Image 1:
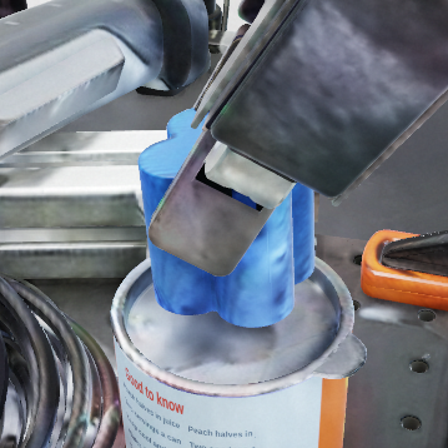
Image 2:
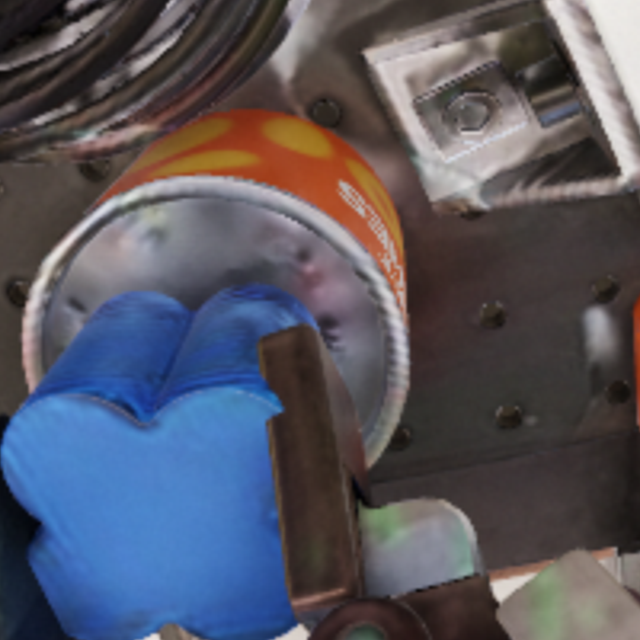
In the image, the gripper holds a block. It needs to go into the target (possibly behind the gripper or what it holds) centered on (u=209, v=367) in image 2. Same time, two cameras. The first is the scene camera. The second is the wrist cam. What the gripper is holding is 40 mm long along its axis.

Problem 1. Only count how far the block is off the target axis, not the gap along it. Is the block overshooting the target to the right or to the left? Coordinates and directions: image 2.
right

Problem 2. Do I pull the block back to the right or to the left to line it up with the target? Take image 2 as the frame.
left

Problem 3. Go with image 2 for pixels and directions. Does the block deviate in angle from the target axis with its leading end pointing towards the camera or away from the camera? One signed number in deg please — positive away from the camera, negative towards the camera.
5

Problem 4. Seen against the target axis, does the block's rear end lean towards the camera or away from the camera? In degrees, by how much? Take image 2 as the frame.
5 degrees towards

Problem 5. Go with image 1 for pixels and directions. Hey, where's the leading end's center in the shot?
(235, 279)

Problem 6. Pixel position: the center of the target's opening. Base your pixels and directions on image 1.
(231, 308)

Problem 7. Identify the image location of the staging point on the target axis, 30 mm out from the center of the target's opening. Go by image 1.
(231, 215)

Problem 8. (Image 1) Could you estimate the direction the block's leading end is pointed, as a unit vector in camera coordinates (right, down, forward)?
[0.09, 0.80, 0.59]

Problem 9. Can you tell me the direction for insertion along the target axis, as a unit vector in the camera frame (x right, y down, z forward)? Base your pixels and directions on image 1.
[0.03, 0.77, 0.64]

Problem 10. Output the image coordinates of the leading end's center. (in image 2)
(205, 398)

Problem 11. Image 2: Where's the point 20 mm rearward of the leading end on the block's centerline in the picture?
(184, 455)

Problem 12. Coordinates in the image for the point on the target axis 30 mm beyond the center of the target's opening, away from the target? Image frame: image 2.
(175, 462)

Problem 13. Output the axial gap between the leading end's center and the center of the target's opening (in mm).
9.5

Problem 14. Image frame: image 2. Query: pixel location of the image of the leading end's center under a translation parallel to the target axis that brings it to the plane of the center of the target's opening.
(214, 371)

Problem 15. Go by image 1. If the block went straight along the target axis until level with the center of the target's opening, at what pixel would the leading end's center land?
(235, 307)

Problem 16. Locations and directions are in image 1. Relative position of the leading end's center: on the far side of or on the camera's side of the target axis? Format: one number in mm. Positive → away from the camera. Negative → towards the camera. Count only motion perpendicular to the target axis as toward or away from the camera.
0.3
